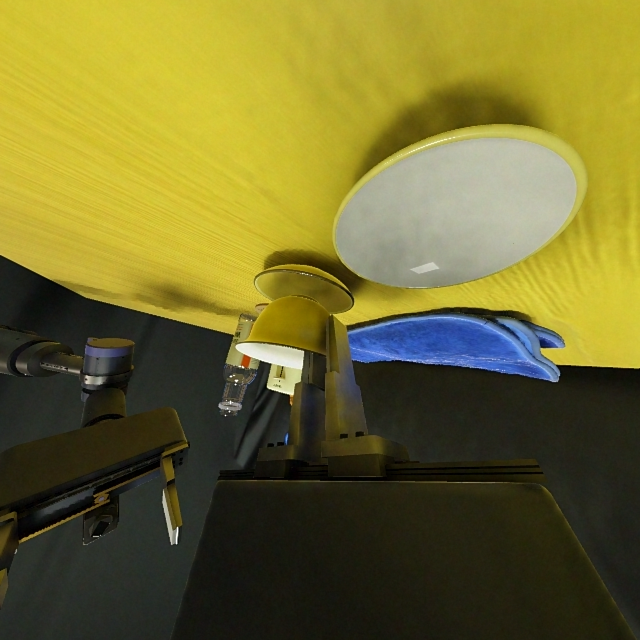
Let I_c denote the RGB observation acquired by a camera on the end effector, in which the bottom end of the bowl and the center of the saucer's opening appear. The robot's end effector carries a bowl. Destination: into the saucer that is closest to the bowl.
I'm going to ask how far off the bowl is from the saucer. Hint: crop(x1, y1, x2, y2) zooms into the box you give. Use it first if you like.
crop(220, 230, 380, 390)
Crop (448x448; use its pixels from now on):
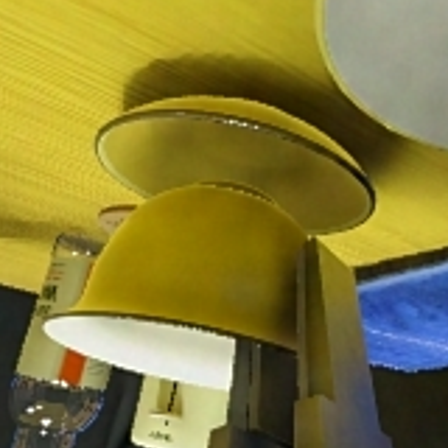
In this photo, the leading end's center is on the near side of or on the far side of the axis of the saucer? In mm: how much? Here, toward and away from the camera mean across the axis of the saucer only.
Hard to tell from this view: probably between 4.0 mm to the near side and 7.0 mm to the far side. A closer look or another angle would help.
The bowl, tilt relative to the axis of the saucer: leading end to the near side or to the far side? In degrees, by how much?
7.5° to the far side
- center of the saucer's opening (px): [235, 189]
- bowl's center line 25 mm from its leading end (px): [217, 271]
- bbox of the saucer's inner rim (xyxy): [100, 119, 368, 235]
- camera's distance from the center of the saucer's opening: 18.4 cm
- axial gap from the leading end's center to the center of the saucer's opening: 4.3 mm
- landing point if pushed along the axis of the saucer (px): [235, 193]
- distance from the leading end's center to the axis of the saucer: 3.8 mm
